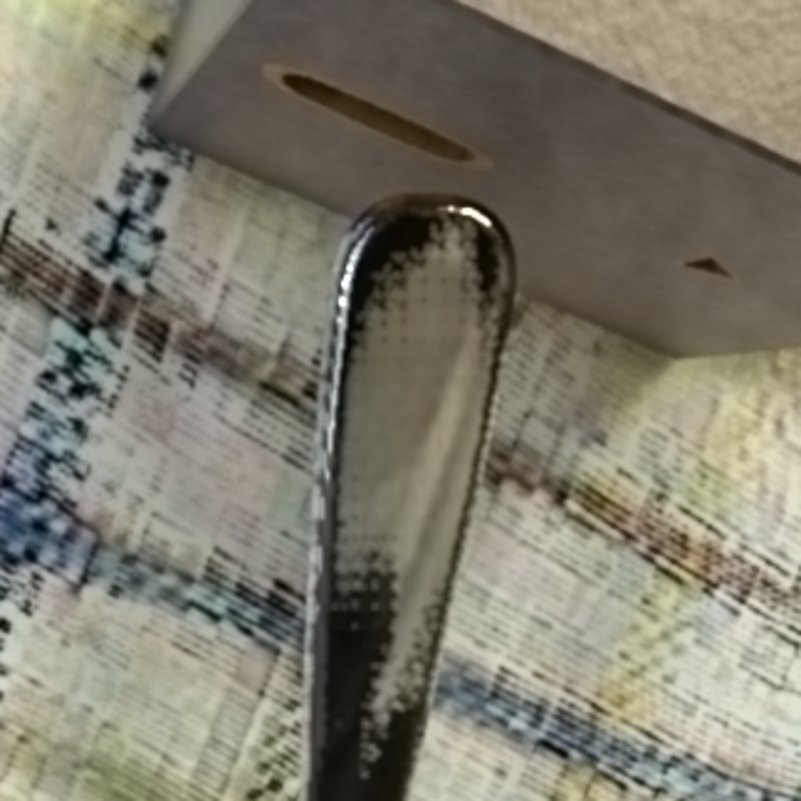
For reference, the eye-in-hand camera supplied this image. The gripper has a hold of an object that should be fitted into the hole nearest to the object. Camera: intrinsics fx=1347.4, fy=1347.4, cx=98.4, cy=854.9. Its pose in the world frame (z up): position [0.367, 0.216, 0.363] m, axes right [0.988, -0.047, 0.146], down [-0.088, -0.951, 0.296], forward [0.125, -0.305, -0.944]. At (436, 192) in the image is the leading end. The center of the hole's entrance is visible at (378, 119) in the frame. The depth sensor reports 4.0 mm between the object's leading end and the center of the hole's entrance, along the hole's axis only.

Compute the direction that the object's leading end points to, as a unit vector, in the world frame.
[0.09, 0.99, 0.08]

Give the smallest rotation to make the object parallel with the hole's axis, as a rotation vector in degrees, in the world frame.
[-4, 2, -17]

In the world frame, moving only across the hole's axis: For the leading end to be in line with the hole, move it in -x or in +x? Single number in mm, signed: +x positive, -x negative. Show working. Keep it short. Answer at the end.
Move right ≈ -7.8 mm, along [0.89, -0.36, 0.27]
Move away from the camera ≈ -1.5 mm, along [0.25, -0.10, -0.96]
x: -7.8 × 0.89 + -1.5 × 0.25 = -7.3 mm
Answer: -7.3

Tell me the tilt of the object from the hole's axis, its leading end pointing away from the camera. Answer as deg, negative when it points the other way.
-9

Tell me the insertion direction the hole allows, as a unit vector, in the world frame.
[0.37, 0.93, 0.00]

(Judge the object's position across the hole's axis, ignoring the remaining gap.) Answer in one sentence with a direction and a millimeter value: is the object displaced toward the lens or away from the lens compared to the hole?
It is displaced 1.5 mm away from the lens.

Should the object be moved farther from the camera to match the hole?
No

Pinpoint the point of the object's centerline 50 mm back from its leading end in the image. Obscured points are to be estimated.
(370, 688)

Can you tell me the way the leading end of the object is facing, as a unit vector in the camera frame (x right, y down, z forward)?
[0.06, -0.93, -0.37]

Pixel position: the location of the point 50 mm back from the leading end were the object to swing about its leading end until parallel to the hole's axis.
(256, 675)

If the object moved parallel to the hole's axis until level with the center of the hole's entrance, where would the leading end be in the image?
(452, 149)
